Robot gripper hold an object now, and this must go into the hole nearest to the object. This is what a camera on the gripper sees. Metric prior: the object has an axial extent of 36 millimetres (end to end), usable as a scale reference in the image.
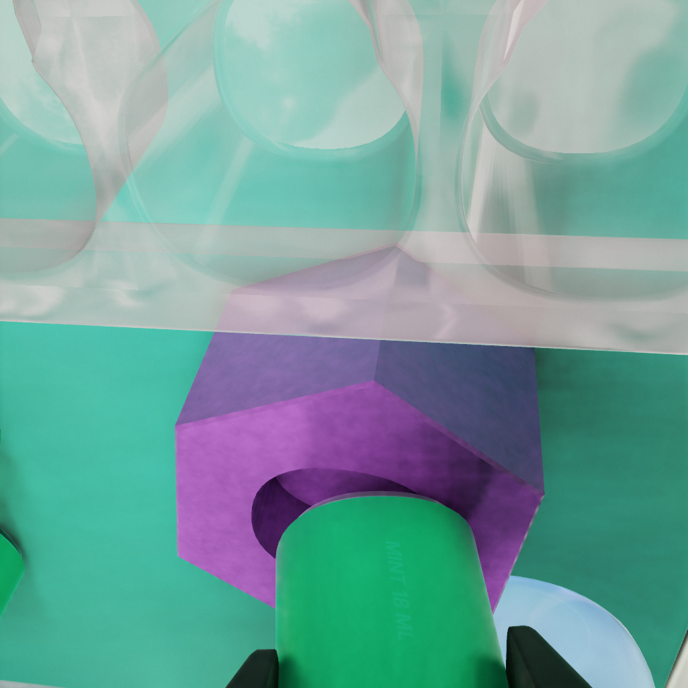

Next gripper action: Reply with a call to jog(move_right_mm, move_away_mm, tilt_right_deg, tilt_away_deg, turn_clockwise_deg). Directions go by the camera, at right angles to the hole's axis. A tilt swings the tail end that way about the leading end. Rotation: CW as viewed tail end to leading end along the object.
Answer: jog(-4.5, 4.4, -11, 2, 0)
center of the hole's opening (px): (344, 530)
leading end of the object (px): (372, 534)
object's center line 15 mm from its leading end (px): (382, 618)
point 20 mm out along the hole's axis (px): (326, 638)
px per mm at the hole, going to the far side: 3.8
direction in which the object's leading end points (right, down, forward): [-0.06, -0.62, 0.78]
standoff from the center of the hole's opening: 3 mm
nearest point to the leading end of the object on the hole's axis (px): (342, 547)
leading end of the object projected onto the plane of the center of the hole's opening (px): (374, 517)
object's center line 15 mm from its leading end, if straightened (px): (361, 618)
